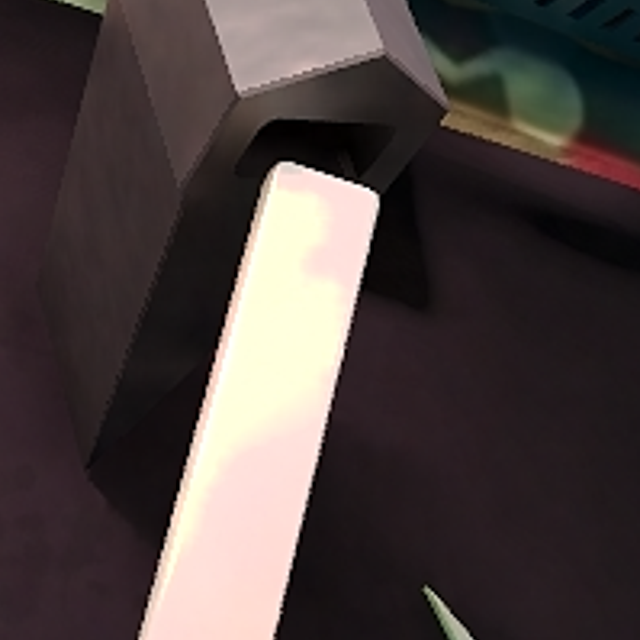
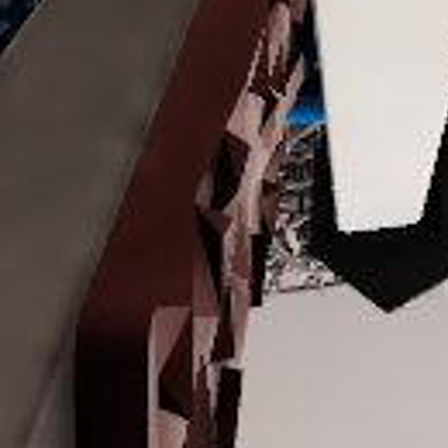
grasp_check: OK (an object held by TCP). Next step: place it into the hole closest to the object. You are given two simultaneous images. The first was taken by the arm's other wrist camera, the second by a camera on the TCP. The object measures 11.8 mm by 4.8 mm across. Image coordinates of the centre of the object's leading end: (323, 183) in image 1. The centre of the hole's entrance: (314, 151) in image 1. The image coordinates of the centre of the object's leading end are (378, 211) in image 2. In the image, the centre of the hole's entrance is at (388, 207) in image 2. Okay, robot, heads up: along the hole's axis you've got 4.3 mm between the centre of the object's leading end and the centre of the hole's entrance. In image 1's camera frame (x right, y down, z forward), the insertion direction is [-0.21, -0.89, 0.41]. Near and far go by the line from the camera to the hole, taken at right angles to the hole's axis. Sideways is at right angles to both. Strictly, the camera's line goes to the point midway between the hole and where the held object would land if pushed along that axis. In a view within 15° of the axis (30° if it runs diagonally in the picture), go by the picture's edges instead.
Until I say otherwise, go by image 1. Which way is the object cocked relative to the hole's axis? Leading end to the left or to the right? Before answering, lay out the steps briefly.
Leading end at (323, 183)
30 mm back along its center line: (256, 442)
If it were straight, that would be at (415, 434)
The difference has a component of 151.1 px to the left
At about 10.51 px/mm, that's 151.1 / 10.51 = 14.4 mm
Its back end leans asin(14.4 / 30) = 29° that way, so its leading end points to the right
=> Right

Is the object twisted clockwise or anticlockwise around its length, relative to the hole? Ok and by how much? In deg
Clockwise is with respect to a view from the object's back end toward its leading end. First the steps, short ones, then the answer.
Across its leading end, its midline runs from (270, 165) to (377, 201)
Matched to the hole, that would run from (274, 160) to (372, 205)
So it's rolled about 11° anticlockwise
=> Anticlockwise, 11 degrees

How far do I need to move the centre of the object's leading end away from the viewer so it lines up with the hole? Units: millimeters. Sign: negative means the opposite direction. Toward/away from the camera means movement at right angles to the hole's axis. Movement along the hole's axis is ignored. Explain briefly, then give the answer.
Image 1: leading end at (323, 183), hole at (314, 151)
Image 2: leading end at (378, 211), hole at (388, 207)
Let g be the gap along the axis, d the offset away from image 1's camera, and s the offset to the right in image 1
s ≈ -0.2 mm
In image 1 it looks 3.4 mm out along the axis: 0.83 g + 0.55 d = 3.4
In image 2 it looks 0.3 mm across the axis (down is positive): -0.88 d + 0.47 s = 0.3
Solving: g = 4.4 mm, d = -0.4 mm
=> 0.4
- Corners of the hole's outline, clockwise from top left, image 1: (266, 117), (403, 125), (358, 183), (226, 177)
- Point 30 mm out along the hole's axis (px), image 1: (403, 396)
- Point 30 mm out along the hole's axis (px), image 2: (286, 226)
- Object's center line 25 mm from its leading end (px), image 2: (380, 177)
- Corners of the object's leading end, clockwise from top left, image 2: (334, 199), (417, 189), (421, 223), (338, 234)
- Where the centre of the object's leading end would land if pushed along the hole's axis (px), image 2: (390, 209)
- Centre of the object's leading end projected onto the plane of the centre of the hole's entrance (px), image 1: (311, 150)

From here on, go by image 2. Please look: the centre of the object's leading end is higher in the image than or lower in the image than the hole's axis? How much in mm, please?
Lower, 0.3 mm
